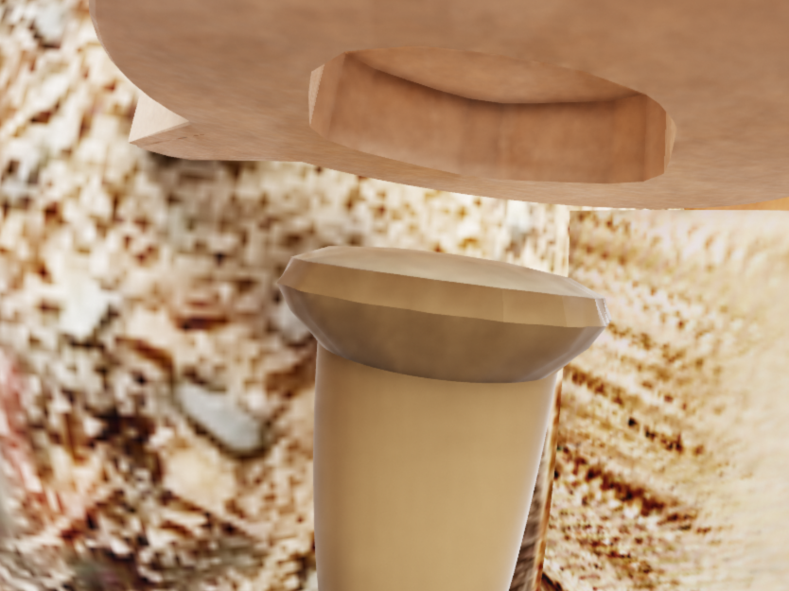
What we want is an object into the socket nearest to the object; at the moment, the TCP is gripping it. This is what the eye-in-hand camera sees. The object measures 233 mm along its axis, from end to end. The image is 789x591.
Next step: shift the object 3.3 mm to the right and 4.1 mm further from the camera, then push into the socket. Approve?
Not yet. That move goes the wrong way. Shift the object 3.3 mm to the right and 4.1 mm nearer to the camera. Then guide it straight in.
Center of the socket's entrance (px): x=488, y=141
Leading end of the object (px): x=450, y=253
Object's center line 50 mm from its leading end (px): x=416, y=545
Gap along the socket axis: 16.7 mm
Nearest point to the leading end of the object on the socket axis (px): x=473, y=256
